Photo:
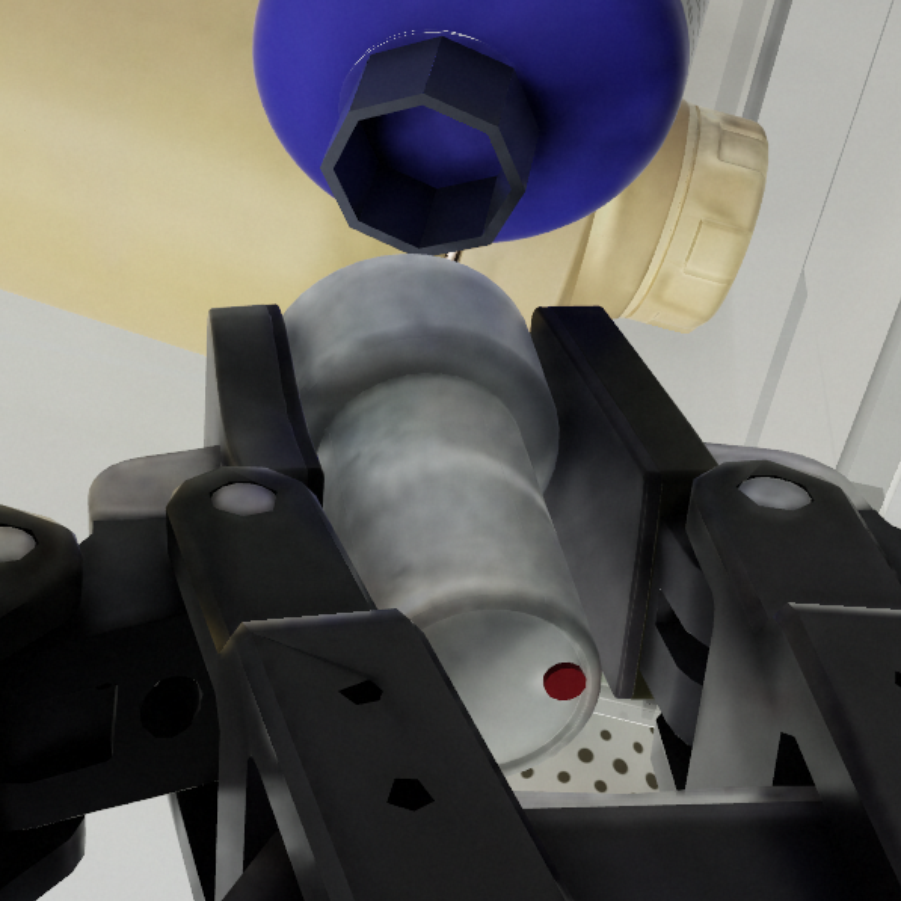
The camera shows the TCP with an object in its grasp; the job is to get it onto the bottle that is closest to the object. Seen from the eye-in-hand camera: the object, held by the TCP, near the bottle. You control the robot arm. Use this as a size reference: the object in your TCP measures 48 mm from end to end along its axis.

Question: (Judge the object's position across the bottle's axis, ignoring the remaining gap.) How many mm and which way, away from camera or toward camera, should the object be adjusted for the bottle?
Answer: 4.7 mm toward the camera.

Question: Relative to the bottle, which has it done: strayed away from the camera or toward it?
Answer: away

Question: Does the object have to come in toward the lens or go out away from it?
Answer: in

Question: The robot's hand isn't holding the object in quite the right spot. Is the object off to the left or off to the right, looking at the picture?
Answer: It's off to the right.

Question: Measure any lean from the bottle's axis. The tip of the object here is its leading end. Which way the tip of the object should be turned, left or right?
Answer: It should be turned to the right.

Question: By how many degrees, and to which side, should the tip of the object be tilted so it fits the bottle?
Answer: 17° to the right

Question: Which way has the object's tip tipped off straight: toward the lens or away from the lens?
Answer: Away from the lens, by 17°.

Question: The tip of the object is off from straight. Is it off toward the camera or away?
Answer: away
